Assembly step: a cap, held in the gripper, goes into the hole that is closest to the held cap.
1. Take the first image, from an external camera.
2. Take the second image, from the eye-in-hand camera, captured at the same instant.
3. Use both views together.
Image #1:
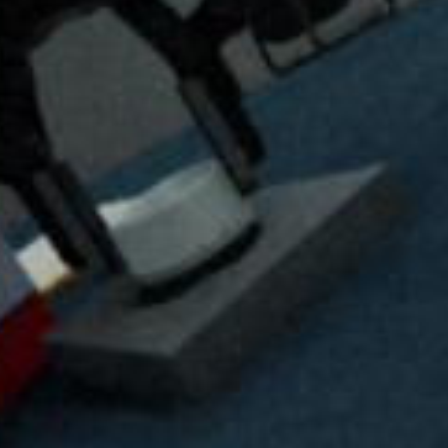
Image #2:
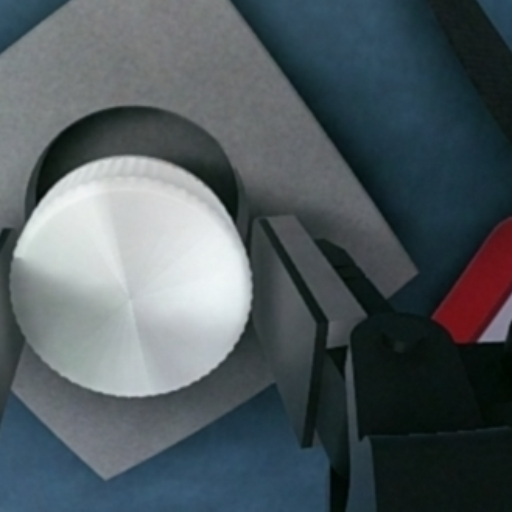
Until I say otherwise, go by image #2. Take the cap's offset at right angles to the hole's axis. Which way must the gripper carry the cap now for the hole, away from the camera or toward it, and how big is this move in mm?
Toward the camera, 7 mm.
